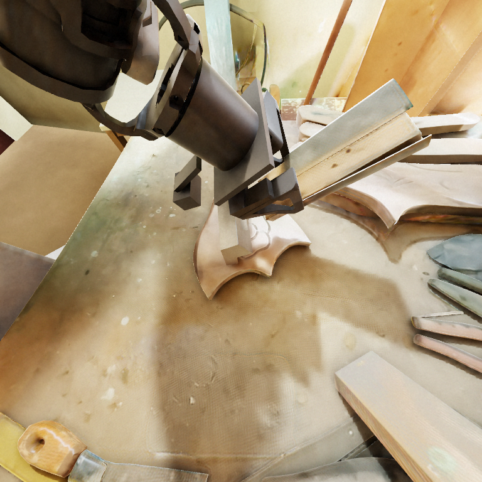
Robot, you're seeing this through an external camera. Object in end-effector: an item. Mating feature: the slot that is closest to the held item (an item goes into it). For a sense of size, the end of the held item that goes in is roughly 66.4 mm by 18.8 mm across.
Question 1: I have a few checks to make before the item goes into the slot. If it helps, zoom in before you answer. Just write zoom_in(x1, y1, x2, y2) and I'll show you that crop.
zoom_in(140, 40, 410, 310)
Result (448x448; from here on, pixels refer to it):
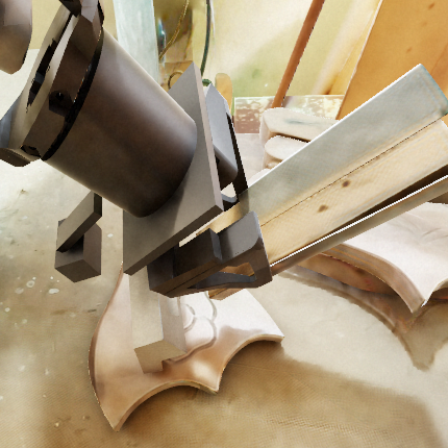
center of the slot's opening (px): (169, 282)
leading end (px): (207, 266)
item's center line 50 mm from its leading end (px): (261, 233)
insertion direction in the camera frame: [-0.87, 0.28, 0.41]
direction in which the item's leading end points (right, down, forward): [-0.71, 0.35, 0.61]
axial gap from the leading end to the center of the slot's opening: 36.3 mm
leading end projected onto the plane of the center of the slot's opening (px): (169, 281)
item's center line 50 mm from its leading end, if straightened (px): (268, 242)

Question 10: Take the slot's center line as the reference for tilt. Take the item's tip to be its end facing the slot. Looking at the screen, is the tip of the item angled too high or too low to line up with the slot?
Too low

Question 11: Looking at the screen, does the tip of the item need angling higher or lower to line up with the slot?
Higher

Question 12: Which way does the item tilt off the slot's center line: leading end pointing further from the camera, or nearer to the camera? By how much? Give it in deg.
further, 12°

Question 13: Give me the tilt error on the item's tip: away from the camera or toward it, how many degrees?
Away from the camera, 12°

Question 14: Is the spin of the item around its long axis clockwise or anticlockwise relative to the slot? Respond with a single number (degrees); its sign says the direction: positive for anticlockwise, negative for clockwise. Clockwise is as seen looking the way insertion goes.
1

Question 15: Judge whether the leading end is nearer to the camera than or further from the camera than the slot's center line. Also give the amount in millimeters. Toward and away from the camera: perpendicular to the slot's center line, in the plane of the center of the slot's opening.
Unclear from this view: somewhere between 7.0 mm nearer and 5.0 mm further. I'd look again from closer, or from another side.
